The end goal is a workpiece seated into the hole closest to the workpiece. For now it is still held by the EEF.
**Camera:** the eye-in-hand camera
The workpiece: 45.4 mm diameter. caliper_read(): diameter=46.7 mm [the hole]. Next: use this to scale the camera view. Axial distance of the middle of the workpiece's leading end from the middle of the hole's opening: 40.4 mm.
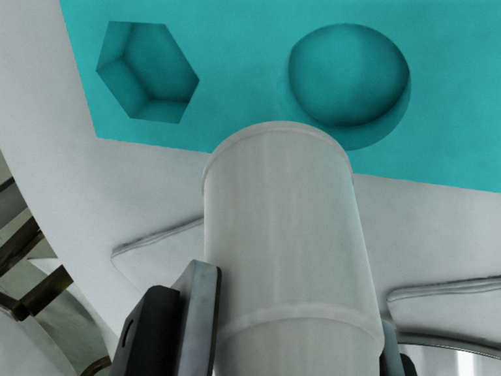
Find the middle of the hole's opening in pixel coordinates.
(340, 93)

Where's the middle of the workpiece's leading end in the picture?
(276, 185)

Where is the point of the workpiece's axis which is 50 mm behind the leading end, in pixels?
(293, 340)

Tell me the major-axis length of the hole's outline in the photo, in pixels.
135 px

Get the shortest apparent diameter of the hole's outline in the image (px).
127 px

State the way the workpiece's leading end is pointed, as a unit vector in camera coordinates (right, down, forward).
[-0.02, -0.65, 0.76]

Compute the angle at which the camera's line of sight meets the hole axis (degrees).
22 deg

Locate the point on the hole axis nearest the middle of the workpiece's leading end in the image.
(324, 149)

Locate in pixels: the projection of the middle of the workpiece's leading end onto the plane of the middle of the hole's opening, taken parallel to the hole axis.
(301, 126)

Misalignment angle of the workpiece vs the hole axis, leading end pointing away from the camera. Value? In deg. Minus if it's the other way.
-1

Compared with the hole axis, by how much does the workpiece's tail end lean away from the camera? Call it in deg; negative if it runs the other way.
1

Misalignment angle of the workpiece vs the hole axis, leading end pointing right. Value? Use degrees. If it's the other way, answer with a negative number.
-18

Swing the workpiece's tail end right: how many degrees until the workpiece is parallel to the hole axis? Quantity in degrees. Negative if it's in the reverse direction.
-18

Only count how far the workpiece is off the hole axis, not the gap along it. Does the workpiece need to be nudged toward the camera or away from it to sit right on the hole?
Toward it

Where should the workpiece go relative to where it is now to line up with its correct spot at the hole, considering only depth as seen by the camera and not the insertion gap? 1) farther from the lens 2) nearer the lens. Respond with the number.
2

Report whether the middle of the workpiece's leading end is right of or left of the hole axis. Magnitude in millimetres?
Left, 9 mm

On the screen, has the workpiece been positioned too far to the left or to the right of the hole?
It has been positioned too far to the left.
